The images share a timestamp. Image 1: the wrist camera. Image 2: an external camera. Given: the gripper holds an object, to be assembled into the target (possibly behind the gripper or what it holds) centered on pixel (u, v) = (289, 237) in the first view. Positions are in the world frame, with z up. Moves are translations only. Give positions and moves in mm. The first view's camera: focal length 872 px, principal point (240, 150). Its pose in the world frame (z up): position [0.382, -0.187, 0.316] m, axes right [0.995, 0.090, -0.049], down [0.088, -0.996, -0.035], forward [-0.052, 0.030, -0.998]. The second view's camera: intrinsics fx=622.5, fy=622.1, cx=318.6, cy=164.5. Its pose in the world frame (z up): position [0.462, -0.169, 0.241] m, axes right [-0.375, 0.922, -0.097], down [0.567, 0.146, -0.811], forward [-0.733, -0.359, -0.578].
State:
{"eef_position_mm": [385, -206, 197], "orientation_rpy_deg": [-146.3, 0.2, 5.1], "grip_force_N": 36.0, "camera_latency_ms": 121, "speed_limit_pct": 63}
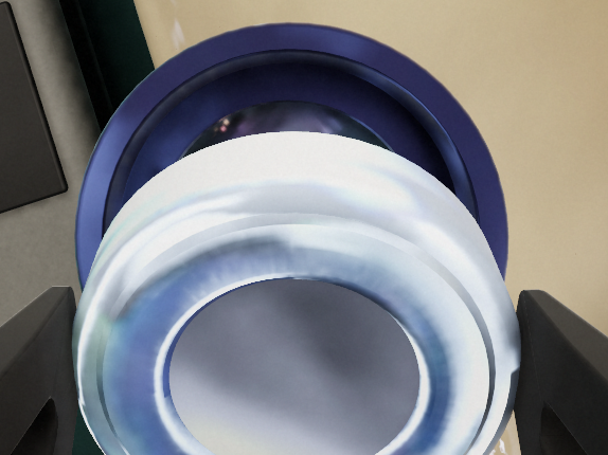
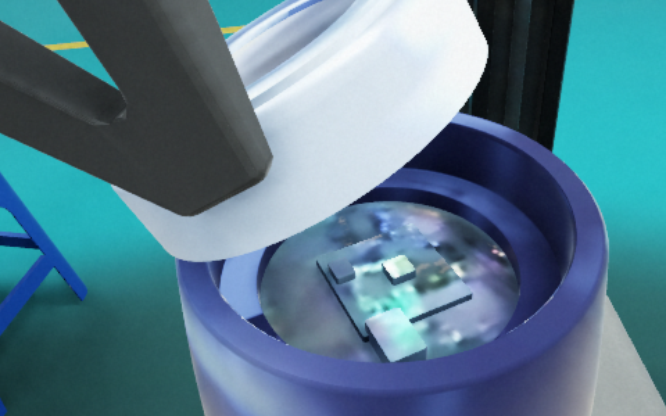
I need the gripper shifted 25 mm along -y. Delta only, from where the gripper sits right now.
[0, -25, 0]
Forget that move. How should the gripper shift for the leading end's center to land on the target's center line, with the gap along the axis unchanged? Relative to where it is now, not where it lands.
[-1, 11, 0]
